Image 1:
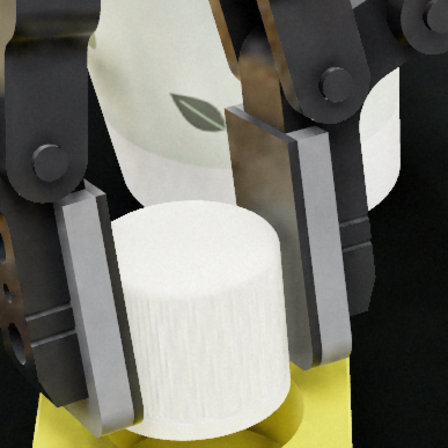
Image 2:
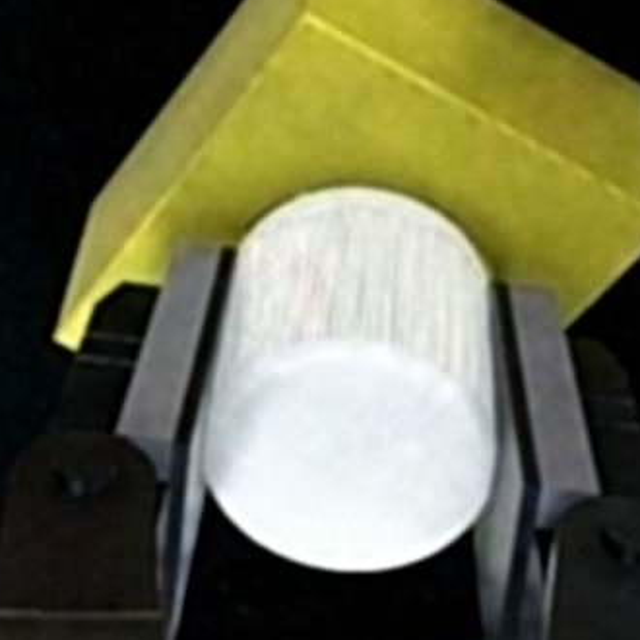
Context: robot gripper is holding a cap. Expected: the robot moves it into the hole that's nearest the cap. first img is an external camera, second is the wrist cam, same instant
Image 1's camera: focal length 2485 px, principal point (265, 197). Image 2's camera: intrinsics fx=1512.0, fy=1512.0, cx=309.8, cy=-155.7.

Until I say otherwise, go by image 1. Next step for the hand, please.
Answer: Tilt the cap's tail end 3 degrees to the right and 5 degrees nearer to the camera, pivoting on its leading end. Move the cap 1.0 mm to the right and 1.8 mm nearer to the camera. Then push it straight in.
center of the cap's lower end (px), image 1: (195, 388)
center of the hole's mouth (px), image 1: (202, 408)
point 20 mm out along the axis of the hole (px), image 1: (198, 300)
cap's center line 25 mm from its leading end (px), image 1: (181, 245)
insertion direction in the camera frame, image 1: [0.01, 0.84, 0.54]
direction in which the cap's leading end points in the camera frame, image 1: [0.07, 0.88, 0.47]
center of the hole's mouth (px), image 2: (358, 293)
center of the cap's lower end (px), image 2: (358, 295)
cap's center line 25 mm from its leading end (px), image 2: (346, 463)
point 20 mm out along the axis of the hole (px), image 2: (350, 434)
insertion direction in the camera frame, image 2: [0.07, -0.46, 0.88]
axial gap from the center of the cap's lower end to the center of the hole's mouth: 2.5 mm
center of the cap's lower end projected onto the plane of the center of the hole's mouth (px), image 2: (359, 279)
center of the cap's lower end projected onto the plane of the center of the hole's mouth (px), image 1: (195, 401)

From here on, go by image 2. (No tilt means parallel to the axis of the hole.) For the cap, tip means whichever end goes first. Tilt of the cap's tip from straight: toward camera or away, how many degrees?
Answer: Away, 6°
